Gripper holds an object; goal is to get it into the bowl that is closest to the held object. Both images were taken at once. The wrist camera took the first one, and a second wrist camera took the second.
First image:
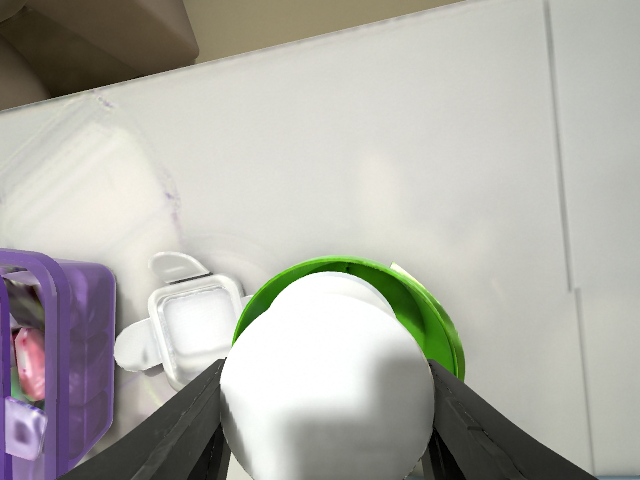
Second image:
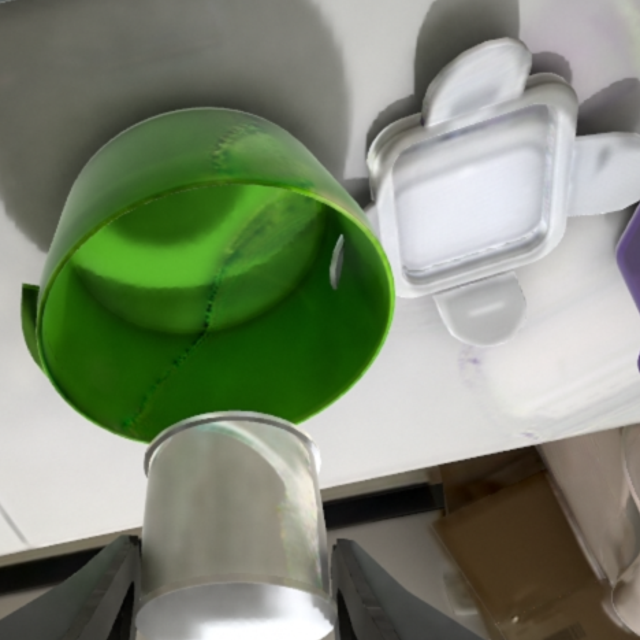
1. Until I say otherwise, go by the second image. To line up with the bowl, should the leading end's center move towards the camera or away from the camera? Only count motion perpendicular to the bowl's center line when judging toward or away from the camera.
towards

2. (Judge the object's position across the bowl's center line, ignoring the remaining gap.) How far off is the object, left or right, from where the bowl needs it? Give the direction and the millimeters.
3.2 mm left

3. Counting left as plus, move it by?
-3.2 mm

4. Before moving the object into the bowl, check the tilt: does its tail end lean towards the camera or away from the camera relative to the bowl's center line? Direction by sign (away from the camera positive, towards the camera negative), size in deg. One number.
+3

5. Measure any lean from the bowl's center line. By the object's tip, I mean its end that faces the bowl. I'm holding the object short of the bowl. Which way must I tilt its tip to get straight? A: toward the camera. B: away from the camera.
B

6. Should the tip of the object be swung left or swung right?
It should be swung left.

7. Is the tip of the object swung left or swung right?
It's swung right.
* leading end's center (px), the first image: [330, 339]
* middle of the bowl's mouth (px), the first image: [337, 371]
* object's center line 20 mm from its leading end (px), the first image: [328, 360]
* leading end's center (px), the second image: [231, 462]
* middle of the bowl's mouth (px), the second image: [219, 338]
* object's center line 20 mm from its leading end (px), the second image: [233, 526]
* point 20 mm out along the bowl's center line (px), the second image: [230, 391]
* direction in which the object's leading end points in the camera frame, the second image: [0.00, -0.79, 0.62]
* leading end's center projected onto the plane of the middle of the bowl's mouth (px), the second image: [219, 395]
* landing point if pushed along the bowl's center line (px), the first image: [339, 318]

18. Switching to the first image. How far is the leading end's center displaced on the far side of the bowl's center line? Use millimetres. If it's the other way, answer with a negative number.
-22.6

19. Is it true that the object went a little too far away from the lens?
No
